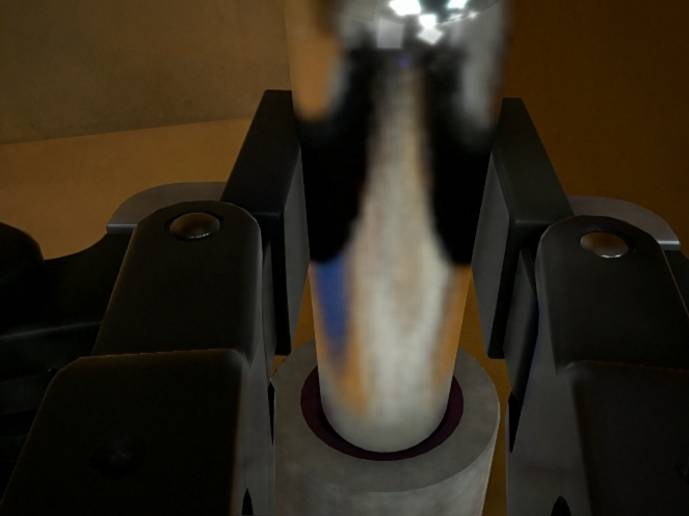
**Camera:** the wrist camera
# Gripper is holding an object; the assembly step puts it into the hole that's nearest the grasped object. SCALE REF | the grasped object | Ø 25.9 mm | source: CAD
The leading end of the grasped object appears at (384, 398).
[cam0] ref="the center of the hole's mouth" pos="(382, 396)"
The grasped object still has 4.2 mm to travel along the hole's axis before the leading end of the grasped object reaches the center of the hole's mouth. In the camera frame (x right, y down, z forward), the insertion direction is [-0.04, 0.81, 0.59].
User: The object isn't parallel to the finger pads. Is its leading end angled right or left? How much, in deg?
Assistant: 1° right
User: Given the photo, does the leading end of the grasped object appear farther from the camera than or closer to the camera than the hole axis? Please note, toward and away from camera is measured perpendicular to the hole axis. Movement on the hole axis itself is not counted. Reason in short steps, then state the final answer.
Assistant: Leading end at (384, 398), hole at (382, 396)
Gap along the axis ≈ 4.2 mm
Pushed straight in, it lands at (383, 412)
Its miss has a component of 15.5 px closer to the camera
Scale that way ≈ 3.4 px/mm
Offset = 15.5 / 3.4 = 4.6 mm
=> closer
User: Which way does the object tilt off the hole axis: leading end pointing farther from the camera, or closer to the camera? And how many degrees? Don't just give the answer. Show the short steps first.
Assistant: If it were straight, the object would be seen about 45° from end-on
It's seen about 31° from end-on
Its top leans 45 - 31 = 14° closer to the camera, so its leading end points farther from the camera
=> 14° farther
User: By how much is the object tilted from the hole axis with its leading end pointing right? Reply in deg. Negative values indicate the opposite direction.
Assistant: 0
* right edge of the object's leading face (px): (446, 400)
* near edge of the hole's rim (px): (379, 451)
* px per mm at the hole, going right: 4.6
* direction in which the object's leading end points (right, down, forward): [-0.03, 0.64, 0.76]
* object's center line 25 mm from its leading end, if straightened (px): (388, 302)
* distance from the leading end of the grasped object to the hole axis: 4.6 mm
